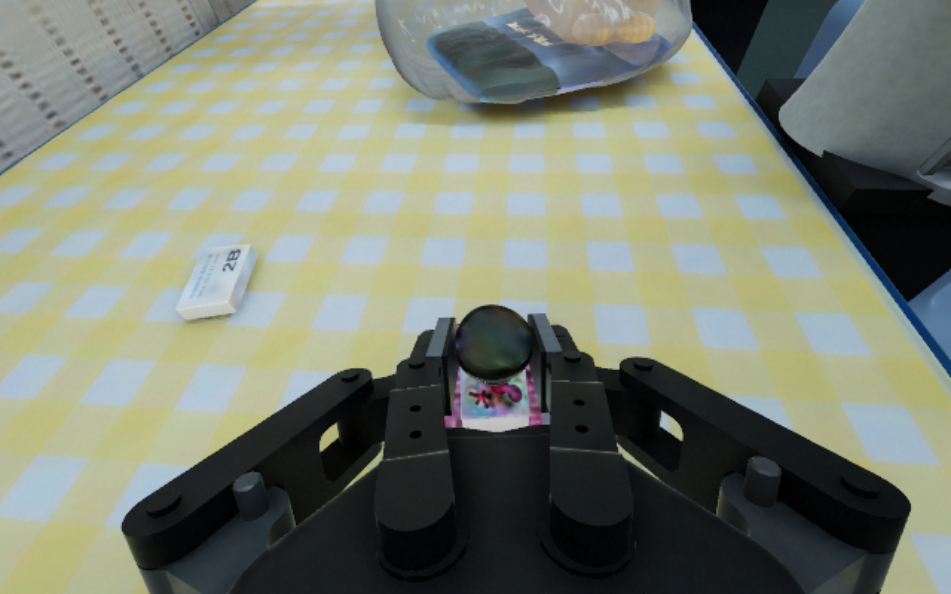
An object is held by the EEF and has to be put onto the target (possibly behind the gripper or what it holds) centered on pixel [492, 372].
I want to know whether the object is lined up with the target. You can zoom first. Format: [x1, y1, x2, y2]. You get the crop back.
[380, 250, 570, 440]
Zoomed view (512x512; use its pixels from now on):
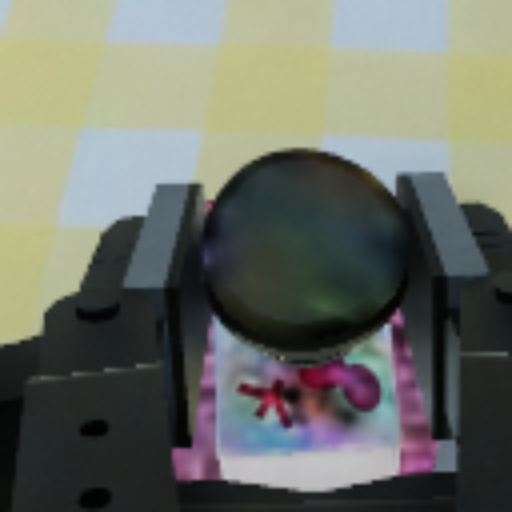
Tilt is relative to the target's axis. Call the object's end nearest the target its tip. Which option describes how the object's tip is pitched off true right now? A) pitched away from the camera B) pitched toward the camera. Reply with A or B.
A
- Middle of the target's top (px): [302, 331]
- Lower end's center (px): [302, 305]
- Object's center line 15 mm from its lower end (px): [301, 271]
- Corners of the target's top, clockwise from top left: [213, 233], [377, 224], [405, 446], [215, 455]
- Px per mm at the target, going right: 5.8
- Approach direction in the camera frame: [0.05, 0.63, 0.77]
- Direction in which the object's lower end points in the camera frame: [0.05, 0.48, 0.88]
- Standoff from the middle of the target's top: 12 mm
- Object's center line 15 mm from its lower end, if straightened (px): [300, 254]
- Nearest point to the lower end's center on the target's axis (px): [300, 295]
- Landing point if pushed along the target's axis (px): [303, 341]
